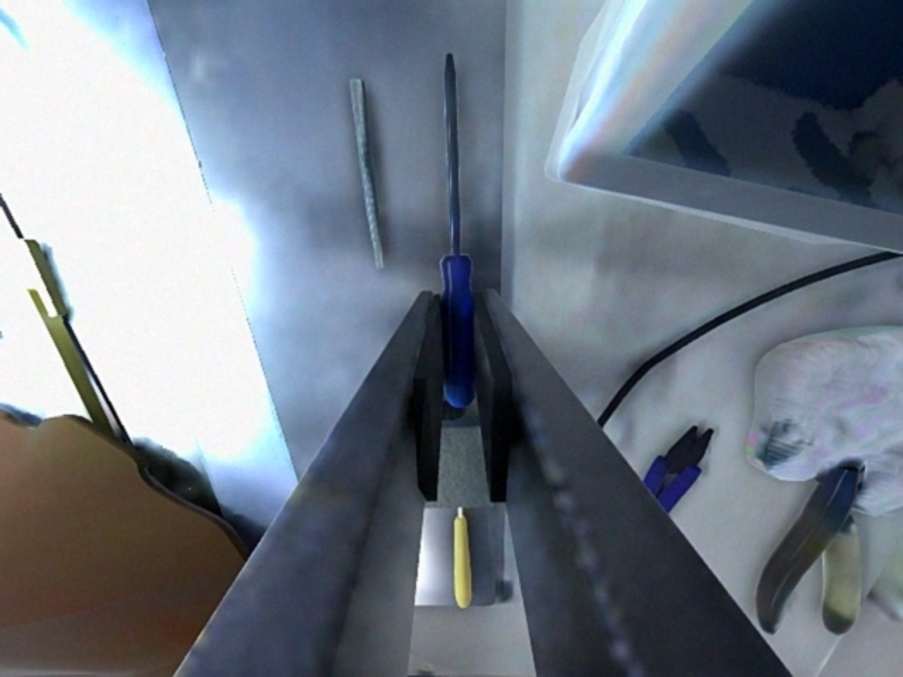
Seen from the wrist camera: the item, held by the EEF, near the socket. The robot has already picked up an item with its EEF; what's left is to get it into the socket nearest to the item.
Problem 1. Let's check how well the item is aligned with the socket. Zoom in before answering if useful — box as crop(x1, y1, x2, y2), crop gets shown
crop(390, 270, 570, 450)
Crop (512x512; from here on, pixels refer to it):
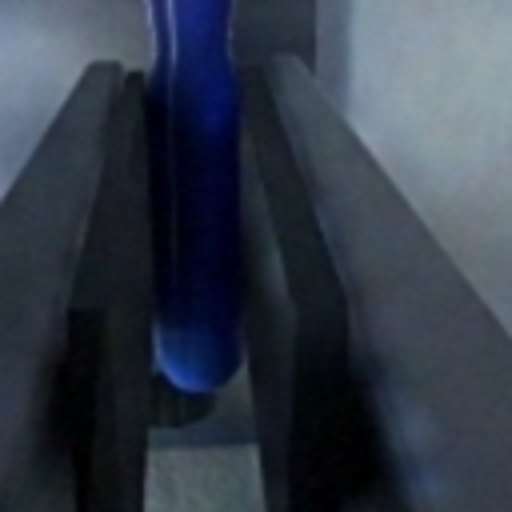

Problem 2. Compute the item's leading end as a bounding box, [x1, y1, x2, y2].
[164, 353, 241, 396]

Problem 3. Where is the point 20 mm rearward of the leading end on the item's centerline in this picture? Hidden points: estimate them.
(198, 227)

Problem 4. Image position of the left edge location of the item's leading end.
(164, 375)

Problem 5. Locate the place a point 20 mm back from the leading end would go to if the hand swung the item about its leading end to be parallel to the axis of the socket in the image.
(198, 226)

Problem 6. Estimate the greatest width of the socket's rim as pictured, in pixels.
99

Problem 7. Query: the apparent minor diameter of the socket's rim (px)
56

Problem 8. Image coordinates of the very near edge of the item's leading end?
(204, 396)

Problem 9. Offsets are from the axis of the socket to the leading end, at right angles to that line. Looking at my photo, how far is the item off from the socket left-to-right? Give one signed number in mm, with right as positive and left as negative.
+4 mm

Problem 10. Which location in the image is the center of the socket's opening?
(169, 398)

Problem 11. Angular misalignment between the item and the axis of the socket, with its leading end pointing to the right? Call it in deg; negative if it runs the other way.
0

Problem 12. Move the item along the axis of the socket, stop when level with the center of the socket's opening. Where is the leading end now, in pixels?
(203, 397)

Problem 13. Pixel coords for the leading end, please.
(202, 373)

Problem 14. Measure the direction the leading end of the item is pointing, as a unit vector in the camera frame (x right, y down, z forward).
[0.04, 0.94, 0.35]

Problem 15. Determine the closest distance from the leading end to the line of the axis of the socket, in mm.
4
